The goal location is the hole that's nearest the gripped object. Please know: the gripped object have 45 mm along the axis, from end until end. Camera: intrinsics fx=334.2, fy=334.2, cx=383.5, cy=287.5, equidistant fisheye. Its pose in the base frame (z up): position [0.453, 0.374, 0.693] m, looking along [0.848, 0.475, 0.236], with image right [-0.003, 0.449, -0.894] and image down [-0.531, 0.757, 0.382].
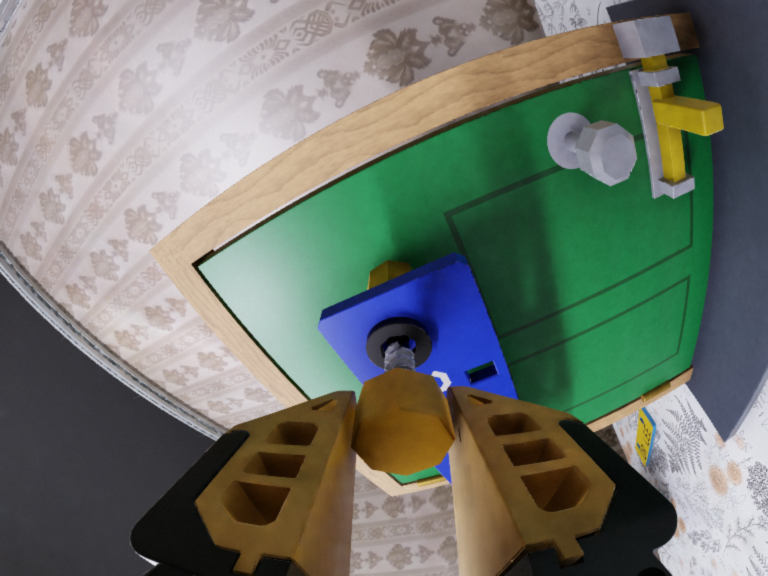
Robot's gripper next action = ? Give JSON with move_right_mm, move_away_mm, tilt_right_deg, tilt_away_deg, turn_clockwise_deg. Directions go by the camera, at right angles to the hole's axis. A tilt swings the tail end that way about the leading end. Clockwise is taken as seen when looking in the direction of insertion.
{"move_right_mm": 0.1, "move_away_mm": 0.3, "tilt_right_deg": 0, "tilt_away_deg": 12, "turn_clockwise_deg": 0}
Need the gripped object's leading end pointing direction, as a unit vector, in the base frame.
[0.98, 0.19, 0.08]
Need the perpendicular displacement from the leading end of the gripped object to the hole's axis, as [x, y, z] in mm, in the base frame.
[0.0, 0.3, 0.0]
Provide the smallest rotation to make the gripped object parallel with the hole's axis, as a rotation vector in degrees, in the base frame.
[0, 4, -11]
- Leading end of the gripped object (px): x=399, y=352
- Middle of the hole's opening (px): x=399, y=349
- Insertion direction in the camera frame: [0.00, -0.53, 0.85]
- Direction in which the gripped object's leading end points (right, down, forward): [0.02, -0.34, 0.94]
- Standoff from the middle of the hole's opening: 2.0 mm
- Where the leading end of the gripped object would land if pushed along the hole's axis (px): x=398, y=348
